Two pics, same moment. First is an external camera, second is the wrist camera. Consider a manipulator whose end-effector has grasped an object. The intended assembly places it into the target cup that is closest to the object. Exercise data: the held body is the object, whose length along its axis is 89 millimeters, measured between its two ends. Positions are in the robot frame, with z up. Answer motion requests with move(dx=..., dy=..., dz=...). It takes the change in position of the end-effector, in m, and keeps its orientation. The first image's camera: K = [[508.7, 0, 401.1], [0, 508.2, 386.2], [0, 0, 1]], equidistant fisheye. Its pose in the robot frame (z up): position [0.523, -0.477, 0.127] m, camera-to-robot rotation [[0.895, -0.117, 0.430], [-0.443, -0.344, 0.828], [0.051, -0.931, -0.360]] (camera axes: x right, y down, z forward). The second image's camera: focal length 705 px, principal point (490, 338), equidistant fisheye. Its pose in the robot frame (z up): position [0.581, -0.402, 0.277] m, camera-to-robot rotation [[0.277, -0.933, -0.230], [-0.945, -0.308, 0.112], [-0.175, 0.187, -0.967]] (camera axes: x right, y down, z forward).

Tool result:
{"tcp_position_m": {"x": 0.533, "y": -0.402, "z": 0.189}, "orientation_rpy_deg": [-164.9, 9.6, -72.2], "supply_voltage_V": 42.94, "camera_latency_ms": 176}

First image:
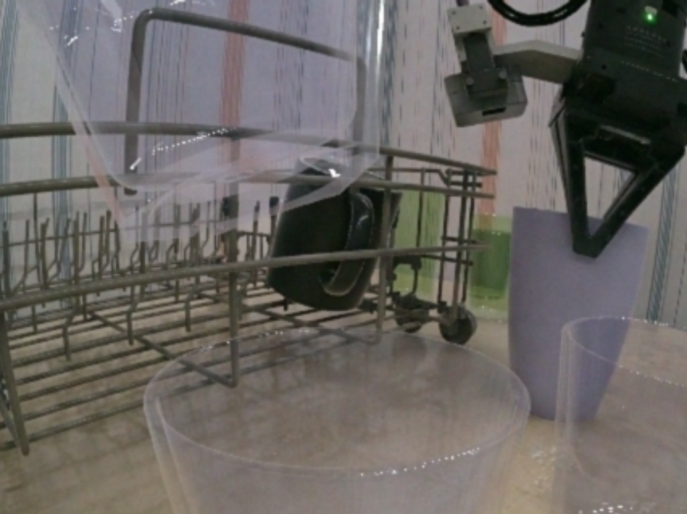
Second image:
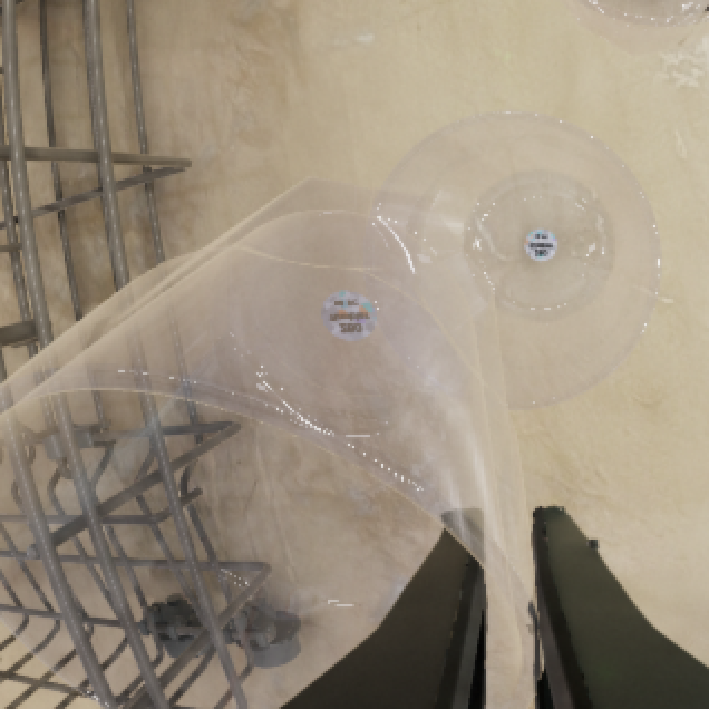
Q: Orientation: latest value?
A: [-164.9, 9.6, -72.2]
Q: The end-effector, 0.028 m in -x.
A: move(dx=-0.028, dy=0.000, dz=0.000)
